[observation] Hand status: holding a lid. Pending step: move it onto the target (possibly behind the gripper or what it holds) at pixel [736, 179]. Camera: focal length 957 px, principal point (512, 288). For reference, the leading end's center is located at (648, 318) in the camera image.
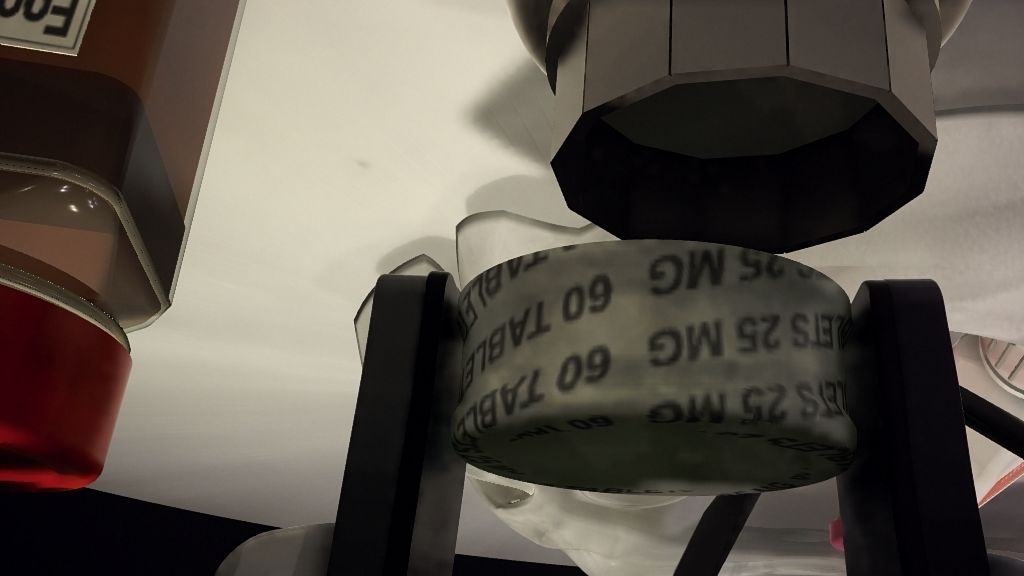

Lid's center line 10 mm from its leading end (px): (647, 413)
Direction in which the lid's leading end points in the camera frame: [0.06, -0.93, 0.36]
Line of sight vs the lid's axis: 70°
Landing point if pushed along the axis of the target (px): (650, 252)
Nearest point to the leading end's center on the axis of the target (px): (737, 255)
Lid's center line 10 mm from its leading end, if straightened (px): (646, 412)

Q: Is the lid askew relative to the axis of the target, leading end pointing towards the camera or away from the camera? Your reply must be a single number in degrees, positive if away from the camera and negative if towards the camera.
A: -3

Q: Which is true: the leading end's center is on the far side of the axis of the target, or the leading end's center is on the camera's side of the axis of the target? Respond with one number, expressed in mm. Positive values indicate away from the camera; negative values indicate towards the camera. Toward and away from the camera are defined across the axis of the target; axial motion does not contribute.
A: 14.7

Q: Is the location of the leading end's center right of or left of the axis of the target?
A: Left

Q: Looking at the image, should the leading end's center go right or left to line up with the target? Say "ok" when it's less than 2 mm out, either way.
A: Right

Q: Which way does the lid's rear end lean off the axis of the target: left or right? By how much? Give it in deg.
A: 1° right
